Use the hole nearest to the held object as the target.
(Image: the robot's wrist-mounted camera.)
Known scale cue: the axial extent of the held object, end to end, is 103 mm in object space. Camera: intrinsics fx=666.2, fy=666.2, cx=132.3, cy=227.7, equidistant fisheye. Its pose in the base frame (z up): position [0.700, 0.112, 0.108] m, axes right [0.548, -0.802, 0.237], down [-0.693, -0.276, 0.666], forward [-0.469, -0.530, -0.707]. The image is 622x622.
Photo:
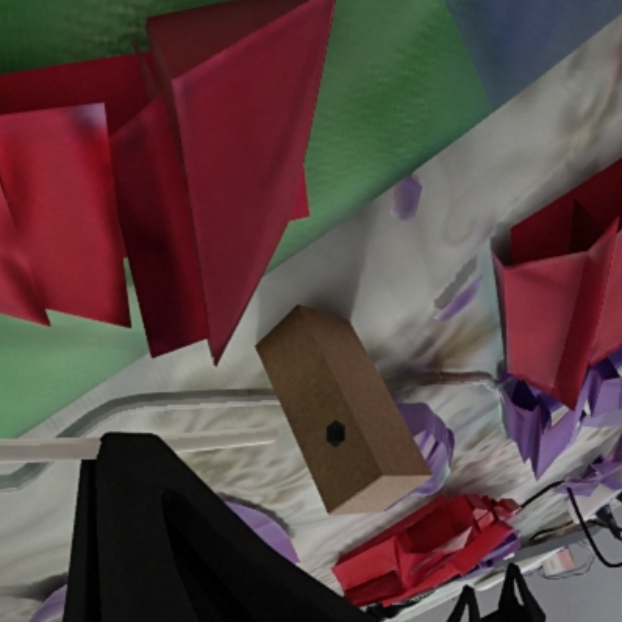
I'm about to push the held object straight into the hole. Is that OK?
Not yet. Swing the held object's rear end 6° up in the image and 10° away from the camera, pivoting on its leading end. Move the held object 0.18 cm up in the image and 0.95 cm towards the camera. Then slide it straight in.

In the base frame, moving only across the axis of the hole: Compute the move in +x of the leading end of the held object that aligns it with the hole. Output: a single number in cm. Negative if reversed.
0.86

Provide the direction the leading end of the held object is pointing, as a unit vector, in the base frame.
[-0.06, -0.98, -0.19]

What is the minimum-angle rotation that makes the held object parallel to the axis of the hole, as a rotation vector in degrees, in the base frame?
[-11, 0, 4]

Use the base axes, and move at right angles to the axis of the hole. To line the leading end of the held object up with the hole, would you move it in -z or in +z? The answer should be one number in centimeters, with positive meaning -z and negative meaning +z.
-0.44

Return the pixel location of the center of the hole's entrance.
(335, 433)

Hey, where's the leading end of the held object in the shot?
(273, 434)

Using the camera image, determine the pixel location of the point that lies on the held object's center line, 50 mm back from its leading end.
(137, 445)

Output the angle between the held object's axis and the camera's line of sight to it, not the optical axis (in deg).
33°

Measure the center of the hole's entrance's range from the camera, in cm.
18.1 cm

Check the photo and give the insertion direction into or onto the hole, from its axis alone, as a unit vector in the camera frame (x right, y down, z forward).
[0.80, 0.28, 0.53]

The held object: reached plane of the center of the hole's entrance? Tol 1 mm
No

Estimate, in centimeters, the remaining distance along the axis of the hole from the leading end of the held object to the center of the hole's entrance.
1.43 cm

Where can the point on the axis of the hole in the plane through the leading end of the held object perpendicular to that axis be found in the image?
(301, 430)

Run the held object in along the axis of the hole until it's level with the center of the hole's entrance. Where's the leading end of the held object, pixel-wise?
(307, 437)
